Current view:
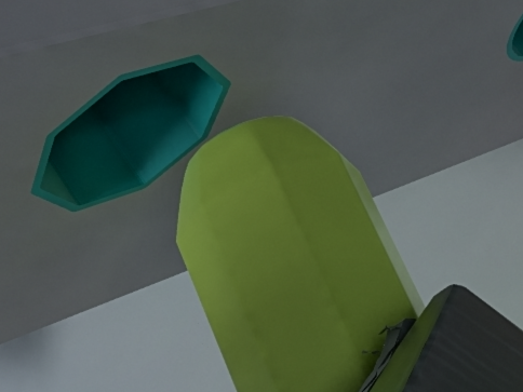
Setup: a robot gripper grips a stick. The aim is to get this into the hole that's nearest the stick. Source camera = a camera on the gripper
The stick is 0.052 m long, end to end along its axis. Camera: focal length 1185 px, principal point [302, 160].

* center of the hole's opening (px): [133, 136]
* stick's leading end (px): [244, 149]
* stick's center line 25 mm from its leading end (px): [341, 368]
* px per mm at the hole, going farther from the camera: 4.8
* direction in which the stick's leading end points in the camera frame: [-0.39, -0.84, 0.38]
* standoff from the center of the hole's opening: 0.005 m
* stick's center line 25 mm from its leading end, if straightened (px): [385, 342]
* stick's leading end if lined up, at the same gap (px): [158, 173]

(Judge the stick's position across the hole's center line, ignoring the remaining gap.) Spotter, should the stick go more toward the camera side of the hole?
Yes

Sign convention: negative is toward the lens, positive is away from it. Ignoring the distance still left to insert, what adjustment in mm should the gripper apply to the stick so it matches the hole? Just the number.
-7

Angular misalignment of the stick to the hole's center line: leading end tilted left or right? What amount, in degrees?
right, 11.2°

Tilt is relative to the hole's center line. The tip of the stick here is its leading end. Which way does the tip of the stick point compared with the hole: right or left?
Right

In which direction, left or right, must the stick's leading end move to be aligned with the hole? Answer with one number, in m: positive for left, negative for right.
+0.008

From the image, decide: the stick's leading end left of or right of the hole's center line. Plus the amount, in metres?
right, 0.008 m
